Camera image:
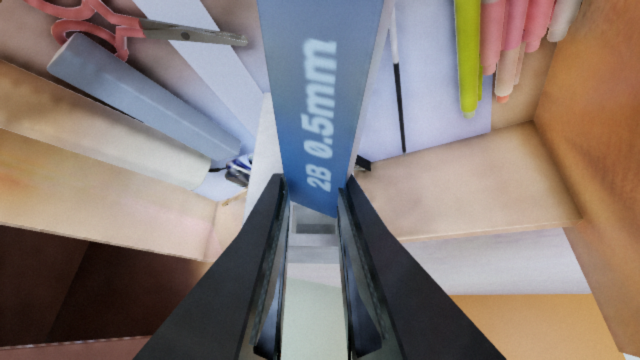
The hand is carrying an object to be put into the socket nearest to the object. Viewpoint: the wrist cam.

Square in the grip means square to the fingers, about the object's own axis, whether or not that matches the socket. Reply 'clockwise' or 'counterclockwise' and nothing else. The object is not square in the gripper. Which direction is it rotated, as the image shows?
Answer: clockwise

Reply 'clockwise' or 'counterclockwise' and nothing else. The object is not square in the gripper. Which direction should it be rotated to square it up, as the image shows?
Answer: counterclockwise

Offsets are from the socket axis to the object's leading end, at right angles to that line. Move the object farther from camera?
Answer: No

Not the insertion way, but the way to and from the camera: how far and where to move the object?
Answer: 5 mm closer to the camera

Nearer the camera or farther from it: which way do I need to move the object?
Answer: Nearer the camera.

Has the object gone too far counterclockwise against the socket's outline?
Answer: No

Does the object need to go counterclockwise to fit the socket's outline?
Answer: Yes

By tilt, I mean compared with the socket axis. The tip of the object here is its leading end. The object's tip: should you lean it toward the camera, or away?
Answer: away
